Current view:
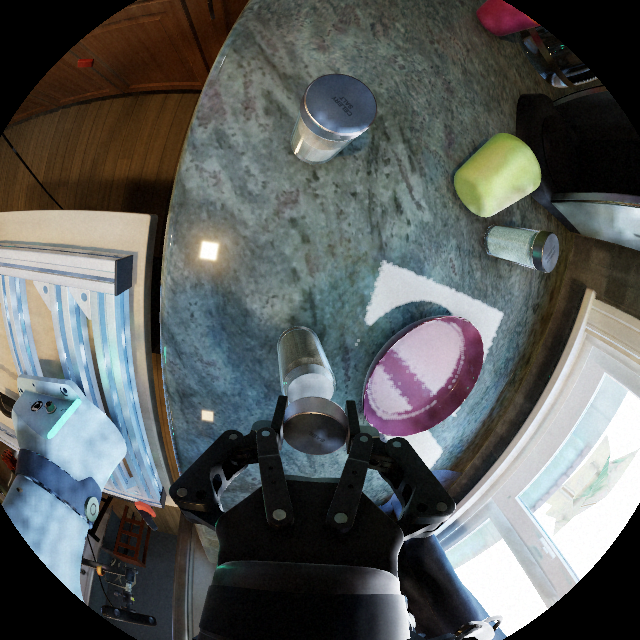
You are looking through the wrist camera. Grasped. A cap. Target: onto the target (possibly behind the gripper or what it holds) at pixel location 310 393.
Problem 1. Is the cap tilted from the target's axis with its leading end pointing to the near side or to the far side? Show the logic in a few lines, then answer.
Leading end at (315, 420)
10 mm back along its center line: (314, 430)
If it were straight, that would be at (318, 430)
The difference has a component of 0.6 px to the near side
At about 0.97 px/mm, that's 0.6 / 0.97 = 0.6 mm
Its tail end leans asin(0.6 / 10) = 3° that way, so its leading end points to the far side
Final answer: Far side
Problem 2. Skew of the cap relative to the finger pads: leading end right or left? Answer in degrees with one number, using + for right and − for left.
3
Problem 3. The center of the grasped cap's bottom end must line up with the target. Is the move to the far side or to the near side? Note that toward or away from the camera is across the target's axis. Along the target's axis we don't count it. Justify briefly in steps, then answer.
Leading end at (315, 420), target at (310, 393)
Gap along the axis ≈ 23.5 mm
Pushed straight on, it lands at (309, 399)
Its miss has a component of 5.4 px to the far side
Scale that way ≈ 0.98 px/mm
Offset = 5.4 / 0.98 = 5.5 mm
Final answer: Near side
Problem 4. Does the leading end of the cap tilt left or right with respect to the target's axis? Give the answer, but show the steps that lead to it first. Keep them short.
Leading end at (315, 420)
10 mm back along its center line: (314, 430)
If it were straight, that would be at (318, 430)
The difference has a component of 3.8 px left
At about 1.48 px/mm, that's 3.8 / 1.48 = 2.6 mm
Its tail end leans asin(2.6 / 10) = 15° that way, so its leading end points right
Final answer: Right
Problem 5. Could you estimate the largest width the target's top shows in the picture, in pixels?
52 px
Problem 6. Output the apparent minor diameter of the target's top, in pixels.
40 px
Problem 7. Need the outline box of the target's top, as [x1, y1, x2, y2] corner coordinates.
[284, 372, 336, 412]
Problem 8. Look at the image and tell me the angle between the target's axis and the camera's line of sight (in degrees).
40°
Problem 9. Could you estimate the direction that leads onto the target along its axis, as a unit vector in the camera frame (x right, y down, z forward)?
[-0.20, -0.37, 0.91]
